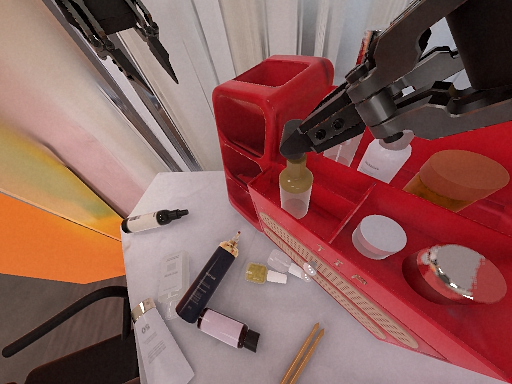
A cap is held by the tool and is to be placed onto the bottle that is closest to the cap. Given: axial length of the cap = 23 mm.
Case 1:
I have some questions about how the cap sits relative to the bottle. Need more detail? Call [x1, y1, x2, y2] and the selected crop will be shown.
[230, 100, 330, 200]
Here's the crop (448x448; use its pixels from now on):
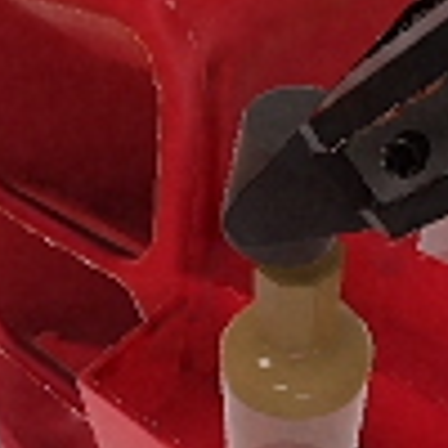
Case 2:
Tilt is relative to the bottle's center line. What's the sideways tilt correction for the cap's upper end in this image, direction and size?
Left, 13°
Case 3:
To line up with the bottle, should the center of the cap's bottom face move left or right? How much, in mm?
Right, 4 mm
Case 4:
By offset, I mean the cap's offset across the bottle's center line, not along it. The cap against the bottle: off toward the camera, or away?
away
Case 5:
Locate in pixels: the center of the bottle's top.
[298, 256]
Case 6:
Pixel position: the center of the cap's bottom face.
[276, 228]
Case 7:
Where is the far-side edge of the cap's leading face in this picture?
[278, 190]
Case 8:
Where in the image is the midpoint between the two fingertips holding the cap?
[257, 202]
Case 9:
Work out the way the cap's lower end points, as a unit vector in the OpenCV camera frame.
[-0.05, 0.53, 0.84]
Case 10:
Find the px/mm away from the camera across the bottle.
3.5
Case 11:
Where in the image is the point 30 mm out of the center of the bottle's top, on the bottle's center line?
[305, 111]
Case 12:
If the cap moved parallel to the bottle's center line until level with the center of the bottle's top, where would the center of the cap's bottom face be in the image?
[276, 246]
